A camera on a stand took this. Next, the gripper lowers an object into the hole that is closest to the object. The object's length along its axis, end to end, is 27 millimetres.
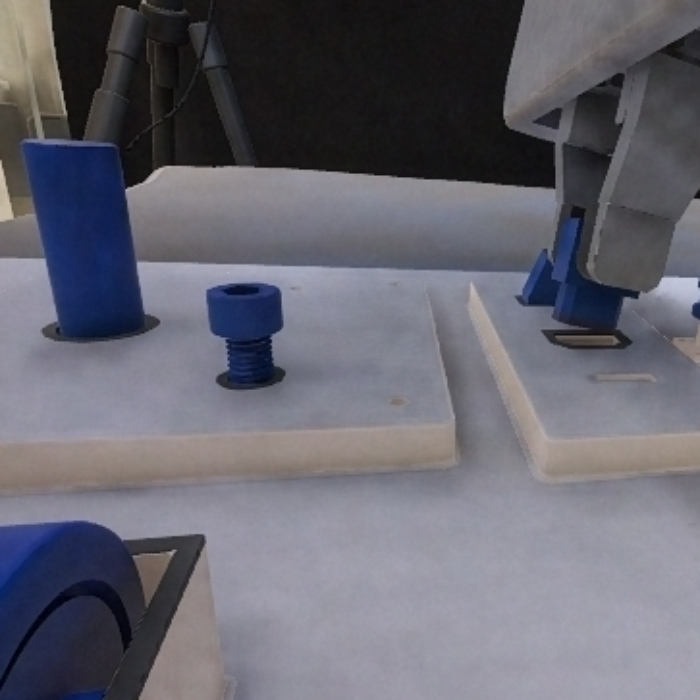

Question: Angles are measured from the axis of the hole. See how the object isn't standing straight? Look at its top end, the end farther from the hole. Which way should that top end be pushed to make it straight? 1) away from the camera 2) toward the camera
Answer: 2
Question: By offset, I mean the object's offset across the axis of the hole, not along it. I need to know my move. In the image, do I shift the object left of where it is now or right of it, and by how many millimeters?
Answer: Right of it, 2 mm
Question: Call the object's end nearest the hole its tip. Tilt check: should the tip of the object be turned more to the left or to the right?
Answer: right
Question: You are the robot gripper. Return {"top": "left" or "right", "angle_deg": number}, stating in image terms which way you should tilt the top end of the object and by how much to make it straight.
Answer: {"top": "left", "angle_deg": 7.6}
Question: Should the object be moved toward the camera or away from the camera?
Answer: away from the camera
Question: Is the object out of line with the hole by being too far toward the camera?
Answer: Yes
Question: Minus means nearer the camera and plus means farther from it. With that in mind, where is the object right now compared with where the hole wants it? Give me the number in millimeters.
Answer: -3 mm
